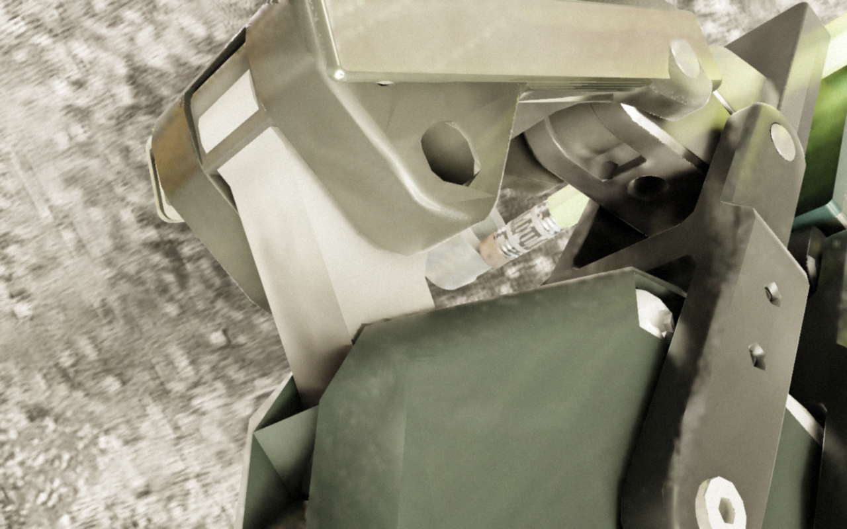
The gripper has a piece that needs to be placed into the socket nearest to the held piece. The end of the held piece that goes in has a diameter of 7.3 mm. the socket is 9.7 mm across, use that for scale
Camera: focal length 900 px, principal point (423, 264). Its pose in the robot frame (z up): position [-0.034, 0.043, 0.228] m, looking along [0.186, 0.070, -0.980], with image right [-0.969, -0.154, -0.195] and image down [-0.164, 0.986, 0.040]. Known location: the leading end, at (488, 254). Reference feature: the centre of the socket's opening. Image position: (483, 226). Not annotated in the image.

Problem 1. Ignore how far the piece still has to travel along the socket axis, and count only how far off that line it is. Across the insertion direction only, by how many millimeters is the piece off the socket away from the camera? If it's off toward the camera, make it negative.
-5.0 mm

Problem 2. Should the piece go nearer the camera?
No

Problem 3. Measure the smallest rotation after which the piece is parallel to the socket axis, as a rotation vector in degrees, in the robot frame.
[-1, 1, 0]

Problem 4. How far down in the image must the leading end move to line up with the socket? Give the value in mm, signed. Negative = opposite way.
-5.8

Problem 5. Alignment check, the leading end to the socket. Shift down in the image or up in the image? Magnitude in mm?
5.8 mm up

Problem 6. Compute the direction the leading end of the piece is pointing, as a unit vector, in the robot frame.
[0.70, 0.57, -0.42]

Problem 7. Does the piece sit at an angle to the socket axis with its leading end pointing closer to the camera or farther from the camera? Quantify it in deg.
1 deg closer

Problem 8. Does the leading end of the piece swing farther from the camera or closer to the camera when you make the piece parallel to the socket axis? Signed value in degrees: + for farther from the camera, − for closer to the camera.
1

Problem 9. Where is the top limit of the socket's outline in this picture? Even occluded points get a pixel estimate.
(471, 207)

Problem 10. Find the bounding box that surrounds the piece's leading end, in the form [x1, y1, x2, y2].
[477, 240, 499, 269]

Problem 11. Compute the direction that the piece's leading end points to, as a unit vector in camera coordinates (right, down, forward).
[-0.69, 0.43, 0.58]

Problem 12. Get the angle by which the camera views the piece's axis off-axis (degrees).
58

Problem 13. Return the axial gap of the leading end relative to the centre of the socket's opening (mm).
0.5

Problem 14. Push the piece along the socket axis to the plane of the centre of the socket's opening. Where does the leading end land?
(487, 255)

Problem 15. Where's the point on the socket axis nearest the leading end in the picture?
(485, 225)

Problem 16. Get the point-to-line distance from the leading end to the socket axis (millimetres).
7.7
